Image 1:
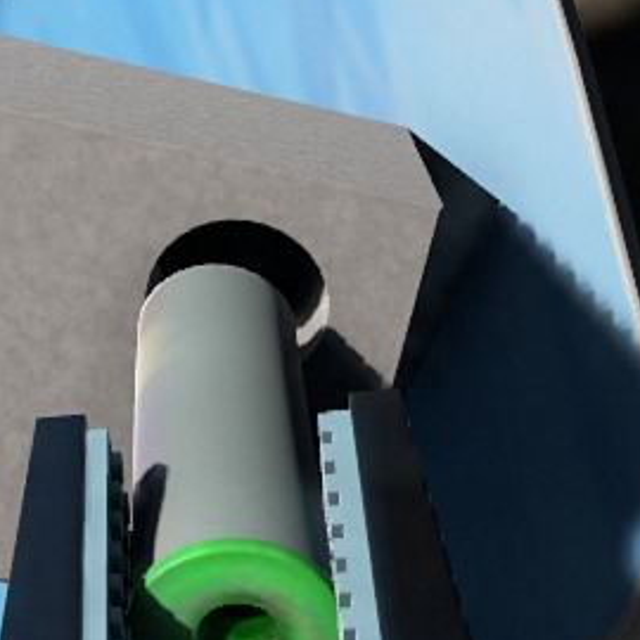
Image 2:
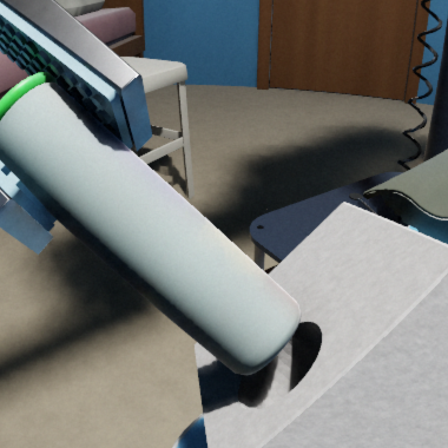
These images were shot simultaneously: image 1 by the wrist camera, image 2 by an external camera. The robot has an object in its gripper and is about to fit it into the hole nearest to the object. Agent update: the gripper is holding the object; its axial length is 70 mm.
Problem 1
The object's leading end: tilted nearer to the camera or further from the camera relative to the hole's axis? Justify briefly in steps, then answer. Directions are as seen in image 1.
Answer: Leading end at [216, 326]
50 mm back along its center line: [225, 536]
If it were straight, that would be at [215, 470]
The difference has a component of 68.7 px further from the camera
At about 9.43 px/mm, that's 68.7 / 9.43 = 7.3 mm
Its rear end leans asin(7.3 / 50) = 8° that way, so its leading end points nearer to the camera
Answer: Nearer
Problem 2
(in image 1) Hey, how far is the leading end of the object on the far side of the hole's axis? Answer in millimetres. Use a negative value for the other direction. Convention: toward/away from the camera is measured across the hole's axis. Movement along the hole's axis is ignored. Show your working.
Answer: Image 1: leading end at [216, 326], hole at [237, 304]
Image 2: leading end at [271, 342], hole at [278, 364]
Let g be the gap along the axis, d the offset away from image 1's camera, and s the offset to the right in image 1
s ≈ -2.5 mm
In image 1 it looks 2.6 mm out along the axis: 0.27 g + 0.96 d + 0.02 s = 2.6
In image 2 it looks 4.1 mm out along the axis: 0.88 g + 0.48 d - 0.02 s = 4.1
Solving: g = 3.7 mm, d = 1.7 mm
Answer: 1.7
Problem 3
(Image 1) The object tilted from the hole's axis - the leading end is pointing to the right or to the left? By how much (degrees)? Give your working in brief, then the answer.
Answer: Leading end at [216, 326]
50 mm back along its center line: [225, 536]
If it were straight, that would be at [215, 470]
The difference has a component of 9.1 px to the right
At about 10.12 px/mm, that's 9.1 / 10.12 = 0.9 mm
Its rear end leans asin(0.9 / 50) = 1° that way, so its leading end points to the left
Answer: Left, 1°
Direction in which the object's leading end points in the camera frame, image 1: [-0.02, -0.51, 0.86]
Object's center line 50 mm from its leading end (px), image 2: [84, 173]
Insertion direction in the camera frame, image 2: [0.67, 0.68, 0.31]
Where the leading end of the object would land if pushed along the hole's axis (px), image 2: [283, 353]
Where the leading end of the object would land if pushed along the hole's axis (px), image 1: [216, 318]
